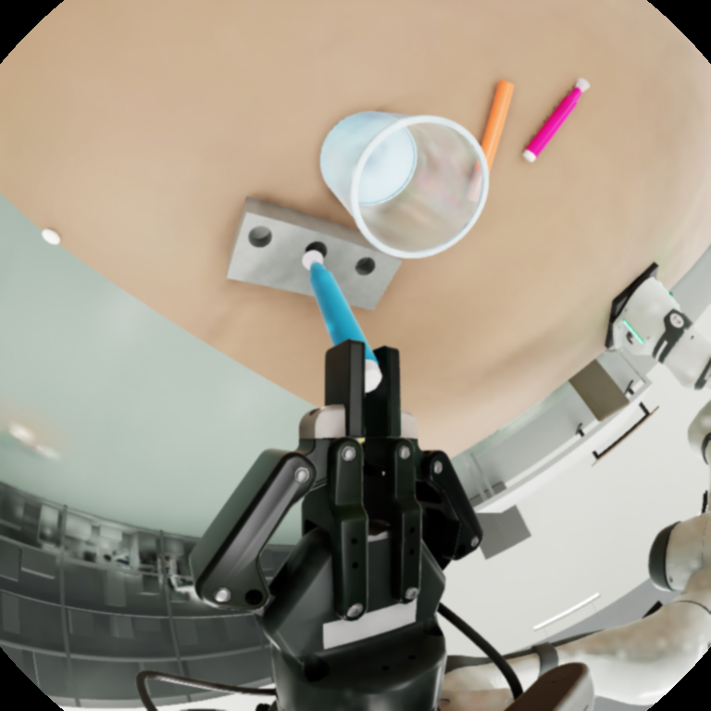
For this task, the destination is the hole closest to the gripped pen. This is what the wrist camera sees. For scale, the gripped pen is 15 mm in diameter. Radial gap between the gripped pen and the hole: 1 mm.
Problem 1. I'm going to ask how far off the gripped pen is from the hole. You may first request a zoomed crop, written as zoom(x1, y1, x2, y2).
zoom(250, 210, 350, 310)
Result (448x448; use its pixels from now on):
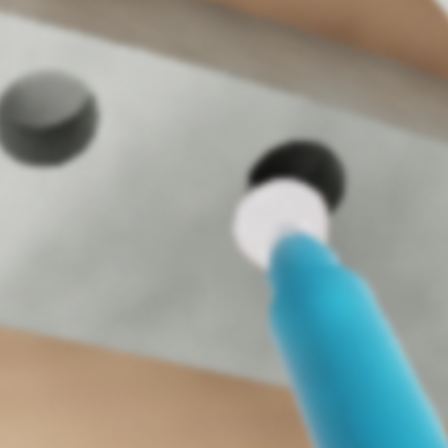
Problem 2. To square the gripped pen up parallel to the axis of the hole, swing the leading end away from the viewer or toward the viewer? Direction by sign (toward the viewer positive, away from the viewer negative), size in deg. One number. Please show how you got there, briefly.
If it were straight, the gripped pen would be seen about 29° from end-on
It's seen about 25° from end-on
Its back end leans 29 - 25 = 4° toward the viewer, so its leading end points away from the viewer
So: 4
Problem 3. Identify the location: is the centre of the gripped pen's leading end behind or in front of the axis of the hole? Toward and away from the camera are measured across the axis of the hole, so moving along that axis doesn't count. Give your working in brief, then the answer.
Leading end at (279, 218), hole at (296, 186)
Gap along the axis ≈ 12.9 mm
Pushed straight in, it lands at (265, 184)
Its miss has a component of 14.0 px toward the viewer
Scale that way ≈ 5.17 px/mm
Offset = 14.0 / 5.17 = 2.7 mm
So: in front
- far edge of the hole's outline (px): (313, 226)
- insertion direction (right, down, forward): [-0.29, -0.69, 0.66]
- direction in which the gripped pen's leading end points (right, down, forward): [-0.28, -0.63, 0.72]
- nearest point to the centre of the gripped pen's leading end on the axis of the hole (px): (312, 220)
